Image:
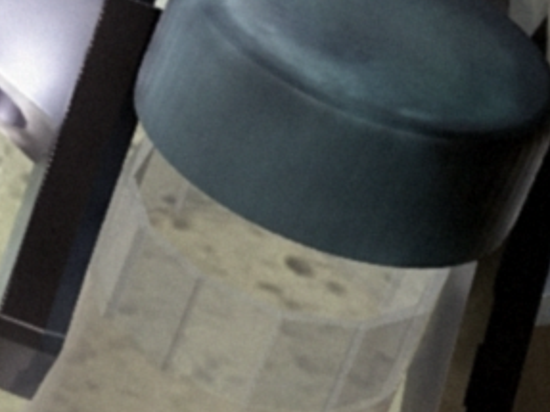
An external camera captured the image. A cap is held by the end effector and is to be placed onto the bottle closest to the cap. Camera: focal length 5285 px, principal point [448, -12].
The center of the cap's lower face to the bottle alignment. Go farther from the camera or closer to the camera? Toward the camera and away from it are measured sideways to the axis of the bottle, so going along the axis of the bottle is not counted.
Farther
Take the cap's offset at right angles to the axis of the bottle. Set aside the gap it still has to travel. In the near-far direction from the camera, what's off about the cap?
It's too near the camera.
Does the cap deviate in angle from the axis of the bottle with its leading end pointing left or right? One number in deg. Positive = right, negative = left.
0
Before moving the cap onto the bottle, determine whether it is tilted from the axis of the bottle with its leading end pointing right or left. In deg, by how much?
0 degrees
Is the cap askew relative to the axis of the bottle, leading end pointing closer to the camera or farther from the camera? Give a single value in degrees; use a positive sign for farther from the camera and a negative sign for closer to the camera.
-4
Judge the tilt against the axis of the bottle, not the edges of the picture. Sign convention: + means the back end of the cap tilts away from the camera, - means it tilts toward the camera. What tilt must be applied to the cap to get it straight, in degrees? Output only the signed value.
-4
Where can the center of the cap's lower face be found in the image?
[323, 154]
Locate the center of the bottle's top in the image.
[285, 220]
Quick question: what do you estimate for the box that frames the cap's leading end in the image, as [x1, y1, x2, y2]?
[132, 43, 510, 271]
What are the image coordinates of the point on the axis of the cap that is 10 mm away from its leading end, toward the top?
[356, 72]
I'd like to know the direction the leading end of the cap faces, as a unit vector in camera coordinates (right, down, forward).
[-0.35, 0.84, 0.41]
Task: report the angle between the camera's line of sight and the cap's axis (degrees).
63
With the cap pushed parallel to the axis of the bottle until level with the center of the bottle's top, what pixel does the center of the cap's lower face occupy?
[288, 239]
